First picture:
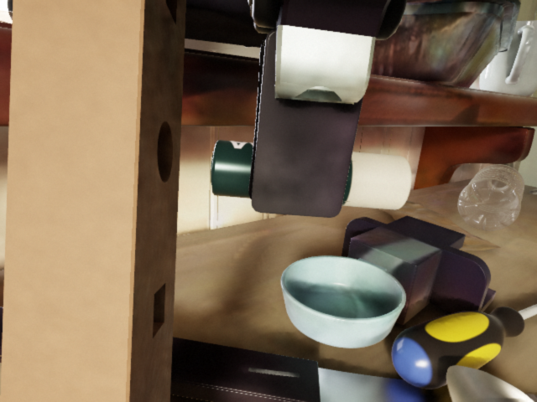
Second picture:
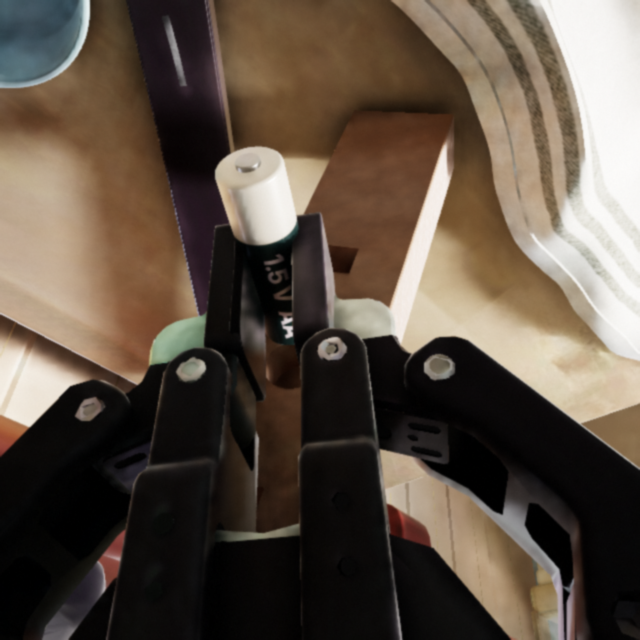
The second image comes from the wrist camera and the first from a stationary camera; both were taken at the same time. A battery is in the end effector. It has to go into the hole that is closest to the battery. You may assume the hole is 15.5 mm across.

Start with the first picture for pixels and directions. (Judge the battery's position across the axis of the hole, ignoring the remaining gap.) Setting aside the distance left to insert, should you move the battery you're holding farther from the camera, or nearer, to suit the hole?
Farther
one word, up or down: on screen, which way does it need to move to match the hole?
up
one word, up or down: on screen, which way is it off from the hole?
down
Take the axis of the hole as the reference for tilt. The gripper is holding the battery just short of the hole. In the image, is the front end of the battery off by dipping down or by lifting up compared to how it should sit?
up
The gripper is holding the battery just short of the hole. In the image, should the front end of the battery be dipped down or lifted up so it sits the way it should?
down
